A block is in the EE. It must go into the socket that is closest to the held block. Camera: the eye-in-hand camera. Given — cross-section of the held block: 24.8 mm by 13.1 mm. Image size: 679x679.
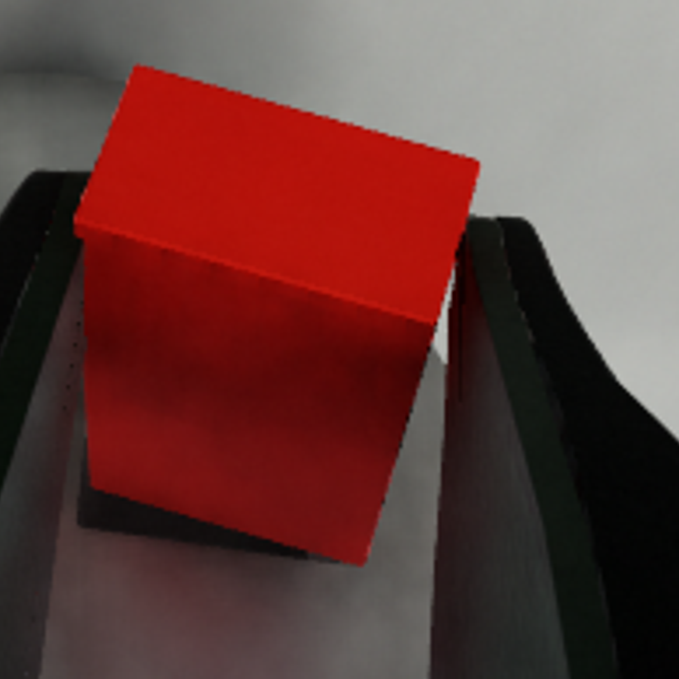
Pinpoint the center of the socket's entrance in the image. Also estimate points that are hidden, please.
(226, 469)

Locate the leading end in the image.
(247, 459)

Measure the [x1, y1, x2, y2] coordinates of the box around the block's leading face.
[88, 355, 402, 569]

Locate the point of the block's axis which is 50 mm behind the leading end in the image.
(281, 192)

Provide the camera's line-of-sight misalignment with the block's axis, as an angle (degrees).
21°

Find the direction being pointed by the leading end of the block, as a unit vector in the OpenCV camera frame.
[-0.09, 0.50, 0.86]

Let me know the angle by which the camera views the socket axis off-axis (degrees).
26°

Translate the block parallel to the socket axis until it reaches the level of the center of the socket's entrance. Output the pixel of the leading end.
(232, 477)

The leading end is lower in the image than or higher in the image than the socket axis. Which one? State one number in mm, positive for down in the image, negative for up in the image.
+0.6

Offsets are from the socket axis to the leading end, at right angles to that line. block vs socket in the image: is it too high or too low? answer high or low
low

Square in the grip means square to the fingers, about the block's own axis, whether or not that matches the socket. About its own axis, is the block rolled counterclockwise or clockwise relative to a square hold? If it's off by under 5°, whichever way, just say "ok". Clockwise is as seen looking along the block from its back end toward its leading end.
clockwise

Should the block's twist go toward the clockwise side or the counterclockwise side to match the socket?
counterclockwise

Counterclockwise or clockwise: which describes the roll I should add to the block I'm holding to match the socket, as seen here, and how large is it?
Counterclockwise, 14°.

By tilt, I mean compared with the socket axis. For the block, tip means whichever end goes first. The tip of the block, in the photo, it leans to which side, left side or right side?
right

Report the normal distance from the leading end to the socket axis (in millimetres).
0.9 mm
